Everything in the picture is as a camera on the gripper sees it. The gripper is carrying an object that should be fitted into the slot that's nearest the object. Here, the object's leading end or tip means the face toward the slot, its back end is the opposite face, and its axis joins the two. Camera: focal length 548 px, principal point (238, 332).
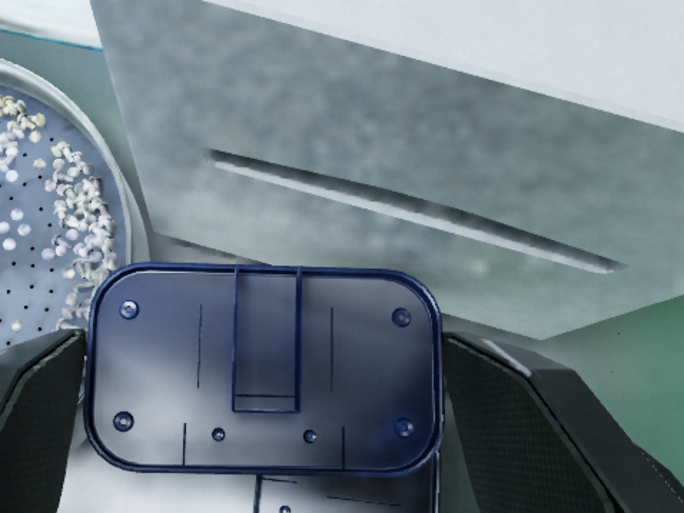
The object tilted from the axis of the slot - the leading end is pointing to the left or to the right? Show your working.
Leading end at (266, 265)
30 mm back along its center line: (264, 417)
If it were straight, that would be at (225, 411)
The difference has a component of 38.2 px to the right
At about 5.24 px/mm, that's 38.2 / 5.24 = 7.3 mm
Its back end leans asin(7.3 / 30) = 14° that way, so its leading end points to the left
Final answer: Left
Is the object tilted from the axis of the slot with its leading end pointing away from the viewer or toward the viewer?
Toward
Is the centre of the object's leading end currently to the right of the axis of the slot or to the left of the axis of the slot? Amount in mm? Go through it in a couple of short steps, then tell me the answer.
Leading end at (266, 265), slot at (413, 209)
Gap along the axis ≈ 8.1 mm
Pushed straight in, it lands at (276, 229)
Its miss has a component of 125.6 px to the left
Scale that way ≈ 5.52 px/mm
Offset = 125.6 / 5.52 = 22.8 mm
Final answer: Left, 22.8 mm
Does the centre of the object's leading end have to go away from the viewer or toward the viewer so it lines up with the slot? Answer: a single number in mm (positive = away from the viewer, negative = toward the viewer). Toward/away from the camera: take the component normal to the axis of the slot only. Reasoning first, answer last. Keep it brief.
Leading end at (266, 265), slot at (413, 209)
Gap along the axis ≈ 8.1 mm
Pushed straight in, it lands at (276, 229)
Its miss has a component of 48.7 px away from the viewer
Scale that way ≈ 2.43 px/mm
Offset = 48.7 / 2.43 = 20.0 mm
Final answer: -20.0
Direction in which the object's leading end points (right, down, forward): [0.02, -0.99, 0.13]
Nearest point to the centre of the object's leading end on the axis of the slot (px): (402, 254)
